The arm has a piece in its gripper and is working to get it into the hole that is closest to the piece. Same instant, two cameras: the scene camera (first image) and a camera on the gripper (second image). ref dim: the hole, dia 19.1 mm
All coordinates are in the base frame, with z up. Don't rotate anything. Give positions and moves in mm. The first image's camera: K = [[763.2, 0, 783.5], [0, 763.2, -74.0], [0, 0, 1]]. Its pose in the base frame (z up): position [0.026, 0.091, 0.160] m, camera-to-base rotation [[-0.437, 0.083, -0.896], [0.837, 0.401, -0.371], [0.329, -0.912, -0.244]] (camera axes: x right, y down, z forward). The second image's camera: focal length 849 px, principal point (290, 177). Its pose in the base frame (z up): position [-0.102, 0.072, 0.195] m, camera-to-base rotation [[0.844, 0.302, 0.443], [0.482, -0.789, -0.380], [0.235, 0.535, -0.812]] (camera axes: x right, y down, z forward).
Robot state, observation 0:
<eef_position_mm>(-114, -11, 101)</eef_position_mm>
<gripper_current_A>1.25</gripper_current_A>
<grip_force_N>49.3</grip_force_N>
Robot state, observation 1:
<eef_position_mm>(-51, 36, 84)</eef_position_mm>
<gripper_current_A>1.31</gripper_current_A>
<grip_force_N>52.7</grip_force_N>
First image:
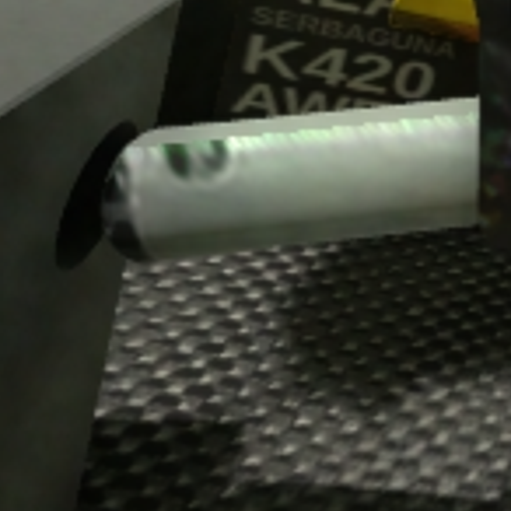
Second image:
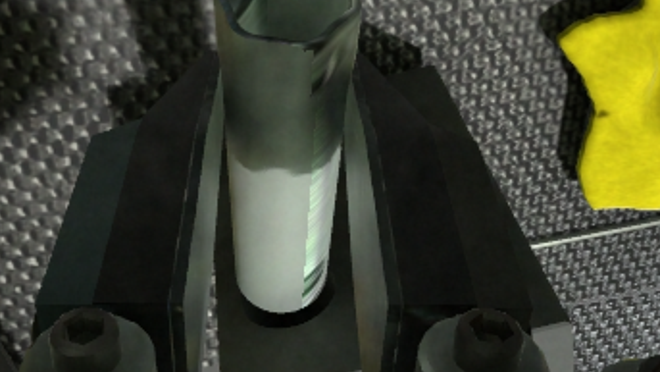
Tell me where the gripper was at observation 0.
(-114, -11, 101)
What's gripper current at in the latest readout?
1.31 A
